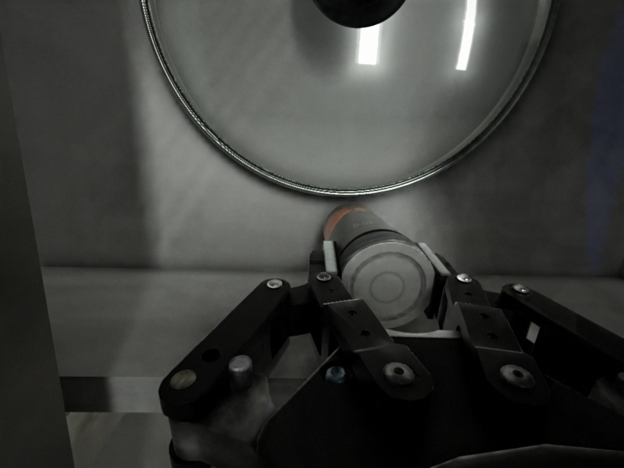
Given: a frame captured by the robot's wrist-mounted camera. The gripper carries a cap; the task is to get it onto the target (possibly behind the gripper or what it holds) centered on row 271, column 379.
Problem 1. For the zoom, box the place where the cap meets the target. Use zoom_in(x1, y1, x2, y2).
zoom_in(290, 170, 450, 330)
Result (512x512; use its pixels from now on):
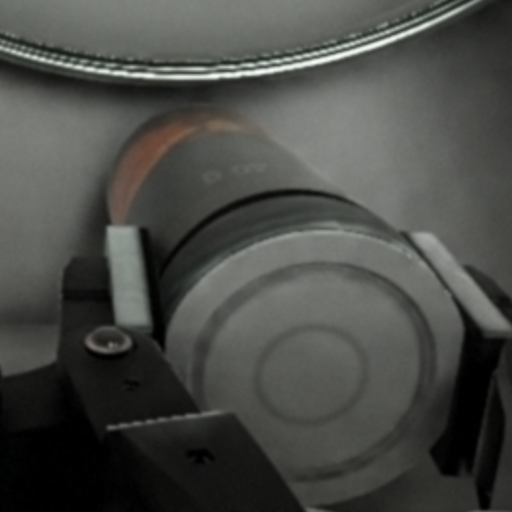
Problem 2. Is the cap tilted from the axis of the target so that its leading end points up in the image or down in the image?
Up
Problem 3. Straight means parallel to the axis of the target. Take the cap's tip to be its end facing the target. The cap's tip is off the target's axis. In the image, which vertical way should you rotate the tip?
Down
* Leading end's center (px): (290, 330)
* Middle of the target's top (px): (286, 325)
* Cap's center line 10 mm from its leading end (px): (306, 365)
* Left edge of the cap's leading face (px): (146, 331)
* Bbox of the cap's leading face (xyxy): [147, 196, 434, 453]
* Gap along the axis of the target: 3 mm
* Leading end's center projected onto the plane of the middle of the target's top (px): (285, 323)
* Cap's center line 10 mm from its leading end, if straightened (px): (307, 357)
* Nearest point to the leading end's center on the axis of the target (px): (291, 332)
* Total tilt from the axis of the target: 6.8°
